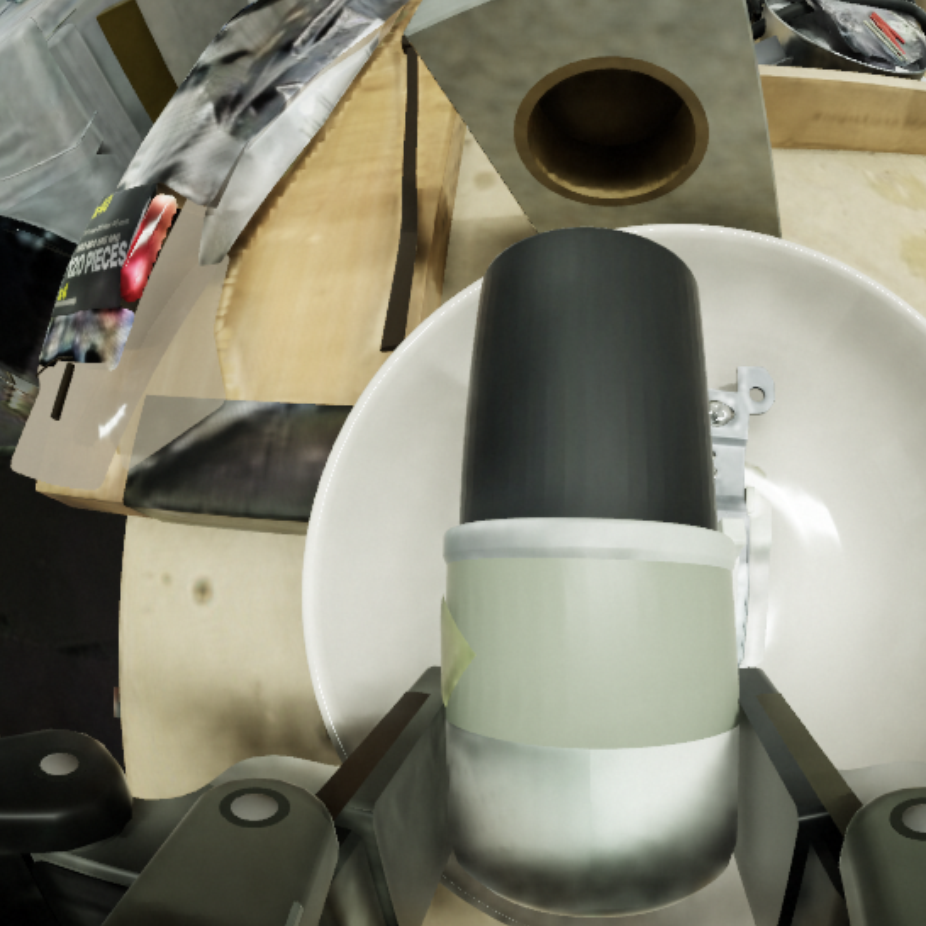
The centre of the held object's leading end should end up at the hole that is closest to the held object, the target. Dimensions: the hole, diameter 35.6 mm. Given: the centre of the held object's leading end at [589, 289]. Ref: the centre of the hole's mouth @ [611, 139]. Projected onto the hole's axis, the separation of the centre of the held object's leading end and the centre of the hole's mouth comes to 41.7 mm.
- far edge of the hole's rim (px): [610, 198]
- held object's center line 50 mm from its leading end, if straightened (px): [587, 625]
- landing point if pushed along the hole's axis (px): [591, 126]
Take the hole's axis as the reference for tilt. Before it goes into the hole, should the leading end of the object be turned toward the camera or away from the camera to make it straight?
away
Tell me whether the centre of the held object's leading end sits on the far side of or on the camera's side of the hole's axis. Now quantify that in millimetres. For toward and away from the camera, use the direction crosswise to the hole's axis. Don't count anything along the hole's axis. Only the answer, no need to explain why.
camera's side, 3.4 mm
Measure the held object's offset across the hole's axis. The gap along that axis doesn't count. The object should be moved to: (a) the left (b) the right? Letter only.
b
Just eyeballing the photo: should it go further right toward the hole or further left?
It should go further right.
